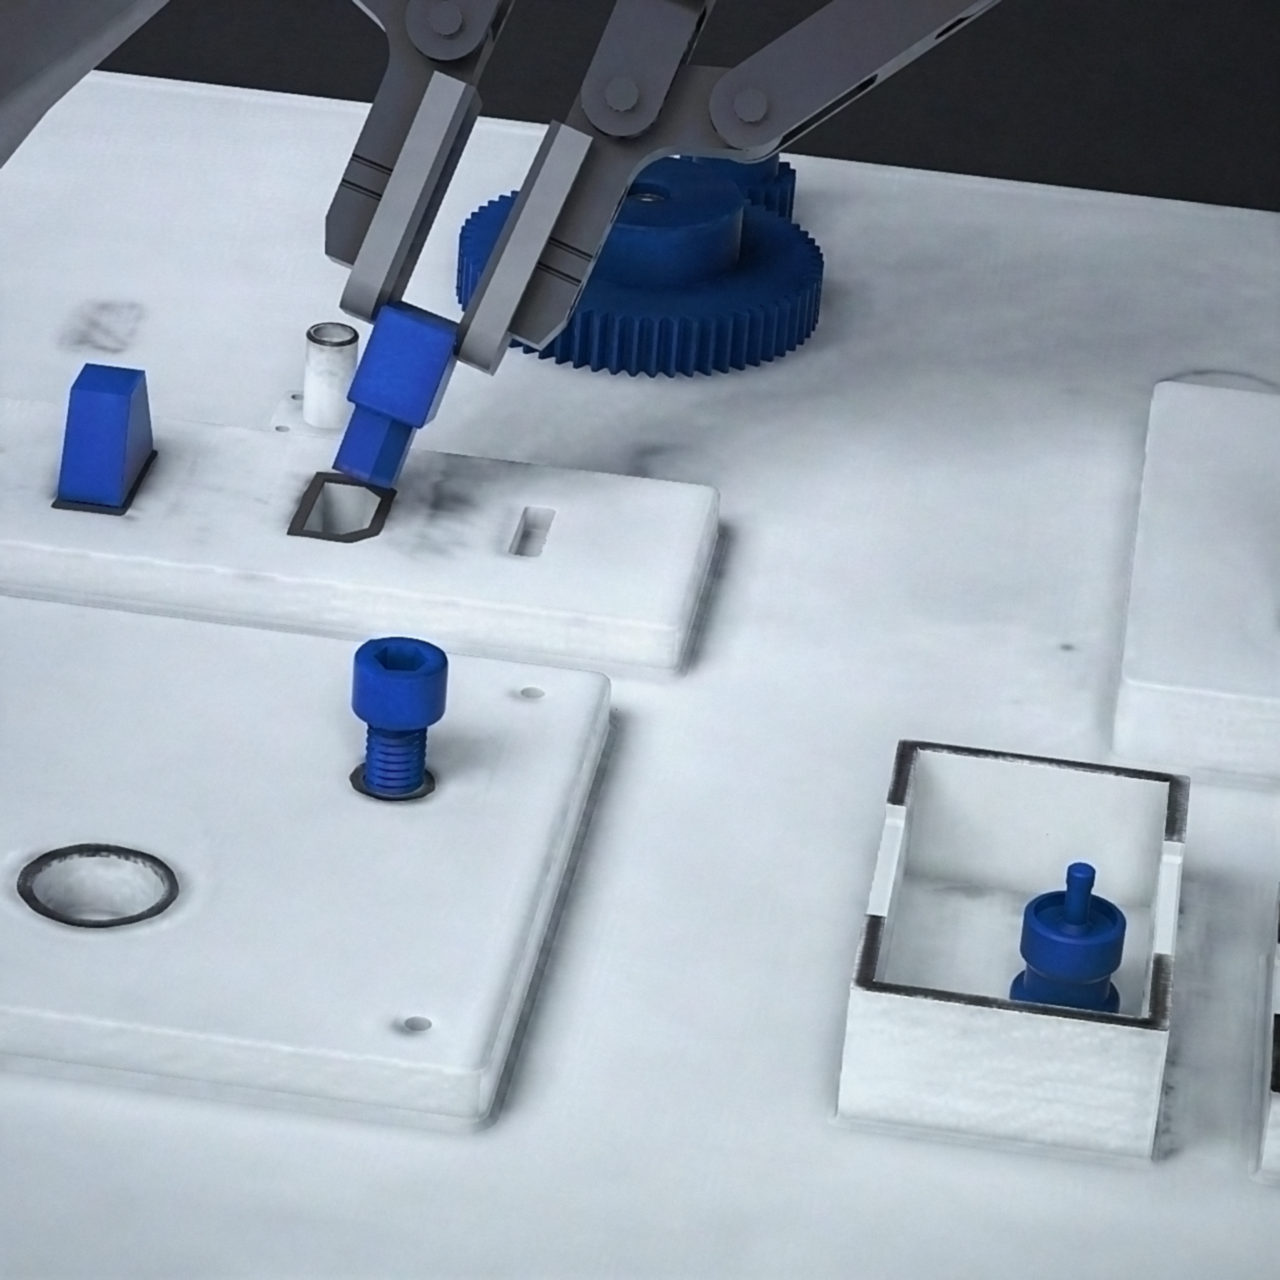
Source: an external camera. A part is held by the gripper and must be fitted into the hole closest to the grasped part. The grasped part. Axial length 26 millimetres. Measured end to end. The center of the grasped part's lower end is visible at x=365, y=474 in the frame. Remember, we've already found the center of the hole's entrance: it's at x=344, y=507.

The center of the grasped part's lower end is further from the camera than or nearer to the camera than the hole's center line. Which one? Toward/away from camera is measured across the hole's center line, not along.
Nearer
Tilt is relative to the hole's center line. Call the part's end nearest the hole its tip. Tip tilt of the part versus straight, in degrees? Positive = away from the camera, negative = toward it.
-19°
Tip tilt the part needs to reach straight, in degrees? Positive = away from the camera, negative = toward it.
+19°
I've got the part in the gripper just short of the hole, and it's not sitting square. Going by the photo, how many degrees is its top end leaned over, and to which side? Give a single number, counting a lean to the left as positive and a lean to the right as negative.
-18°
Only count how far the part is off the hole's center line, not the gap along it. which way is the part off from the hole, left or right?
right
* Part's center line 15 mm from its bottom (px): x=401, y=382
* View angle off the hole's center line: 64°
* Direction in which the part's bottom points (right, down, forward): [-0.37, 0.92, 0.12]
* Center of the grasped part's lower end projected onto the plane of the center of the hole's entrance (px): x=363, y=518
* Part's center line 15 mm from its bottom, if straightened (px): x=370, y=384
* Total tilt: 26°
